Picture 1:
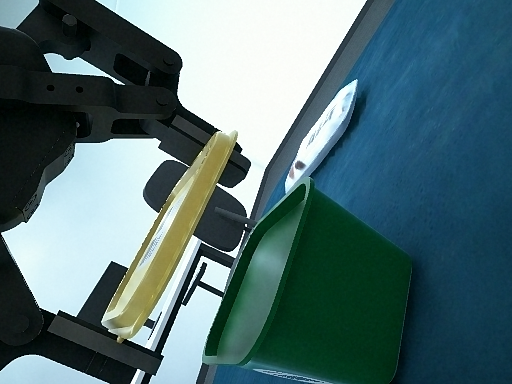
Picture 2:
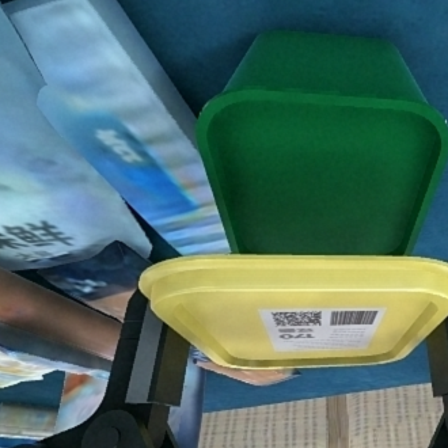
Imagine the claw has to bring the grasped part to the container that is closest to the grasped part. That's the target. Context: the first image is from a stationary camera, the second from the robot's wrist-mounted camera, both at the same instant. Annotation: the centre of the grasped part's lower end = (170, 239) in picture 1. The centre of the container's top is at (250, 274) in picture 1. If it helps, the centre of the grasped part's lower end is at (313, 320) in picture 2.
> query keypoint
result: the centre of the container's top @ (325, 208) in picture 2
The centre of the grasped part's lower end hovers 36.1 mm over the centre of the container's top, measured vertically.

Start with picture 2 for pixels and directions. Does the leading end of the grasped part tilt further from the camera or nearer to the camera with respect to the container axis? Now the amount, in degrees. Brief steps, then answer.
If it were straight, the grasped part would be seen about 67° from end-on
It's seen about 75° from end-on
Its rear end leans 75 - 67 = 8° further from the camera, so its leading end points nearer to the camera
So: Nearer, 8 deg
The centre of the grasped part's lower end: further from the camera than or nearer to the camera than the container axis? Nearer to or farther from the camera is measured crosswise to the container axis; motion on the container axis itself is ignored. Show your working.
Picture 2: leading end at (313, 320), container at (325, 208)
Picture 1: leading end at (170, 239), container at (250, 274)
Let g be the gap along the axis, d the offset away from picture 2's camera, and s the offset to the right in picture 2
s ≈ -3.4 mm
In picture 2 it looks 34.2 mm out along the axis: 0.78 g + 0.62 d + 0.01 s = 34.2
In picture 1 it looks 33.6 mm out along the axis: 0.98 g - 0.18 d + 0.05 s = 33.6
Solving: g = 36.2 mm, d = 9.6 mm
So: Further
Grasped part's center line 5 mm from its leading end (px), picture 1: (158, 233)
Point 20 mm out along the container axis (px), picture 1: (207, 254)
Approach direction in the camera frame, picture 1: [0.89, 0.43, 0.11]
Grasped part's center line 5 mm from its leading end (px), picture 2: (312, 337)
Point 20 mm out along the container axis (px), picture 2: (325, 258)
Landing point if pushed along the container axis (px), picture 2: (315, 225)
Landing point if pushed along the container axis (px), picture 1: (254, 278)
